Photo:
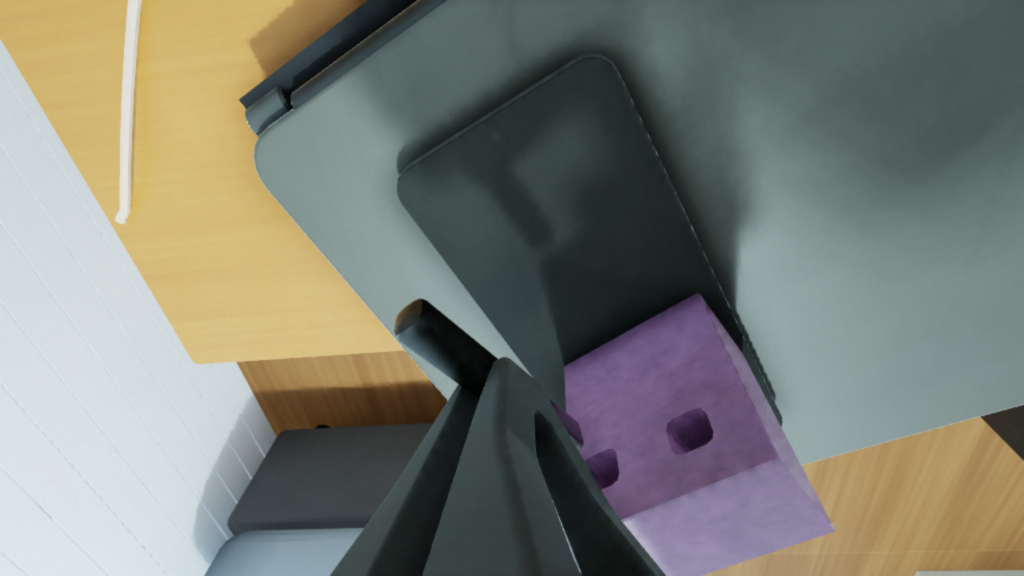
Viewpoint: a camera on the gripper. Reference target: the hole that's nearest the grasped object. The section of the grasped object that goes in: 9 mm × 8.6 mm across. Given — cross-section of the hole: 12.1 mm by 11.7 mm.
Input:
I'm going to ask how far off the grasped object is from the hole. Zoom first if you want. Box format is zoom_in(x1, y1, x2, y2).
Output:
zoom_in(530, 390, 650, 510)
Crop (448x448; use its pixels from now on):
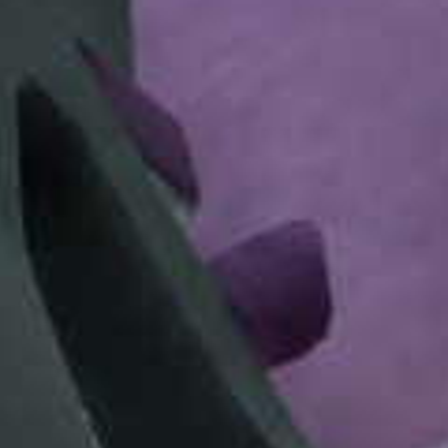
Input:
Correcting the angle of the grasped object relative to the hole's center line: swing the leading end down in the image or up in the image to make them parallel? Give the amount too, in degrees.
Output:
down, 5 degrees
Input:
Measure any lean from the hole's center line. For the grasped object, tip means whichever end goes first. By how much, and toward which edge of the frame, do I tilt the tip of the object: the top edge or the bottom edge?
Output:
5° toward the bottom edge
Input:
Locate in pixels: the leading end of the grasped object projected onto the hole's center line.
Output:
(149, 193)
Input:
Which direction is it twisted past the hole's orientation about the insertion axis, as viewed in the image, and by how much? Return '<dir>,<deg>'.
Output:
counterclockwise,4
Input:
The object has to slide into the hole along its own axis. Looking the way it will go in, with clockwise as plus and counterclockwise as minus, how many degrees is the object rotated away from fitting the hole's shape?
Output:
-4°
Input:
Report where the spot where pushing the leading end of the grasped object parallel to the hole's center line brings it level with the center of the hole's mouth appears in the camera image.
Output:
(260, 295)
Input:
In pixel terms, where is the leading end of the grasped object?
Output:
(149, 187)
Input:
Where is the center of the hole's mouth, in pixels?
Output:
(260, 301)
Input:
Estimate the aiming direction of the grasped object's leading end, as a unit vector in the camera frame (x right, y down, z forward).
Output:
[0.61, 0.58, 0.53]
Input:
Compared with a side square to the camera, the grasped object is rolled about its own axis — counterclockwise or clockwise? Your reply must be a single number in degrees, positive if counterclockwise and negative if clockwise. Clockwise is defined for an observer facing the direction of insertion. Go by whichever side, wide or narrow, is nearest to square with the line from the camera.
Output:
-32
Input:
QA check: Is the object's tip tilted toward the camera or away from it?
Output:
The tip is tilted 10° away from the camera.
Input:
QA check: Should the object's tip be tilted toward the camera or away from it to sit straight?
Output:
The tip should be tilted 10° toward the camera.
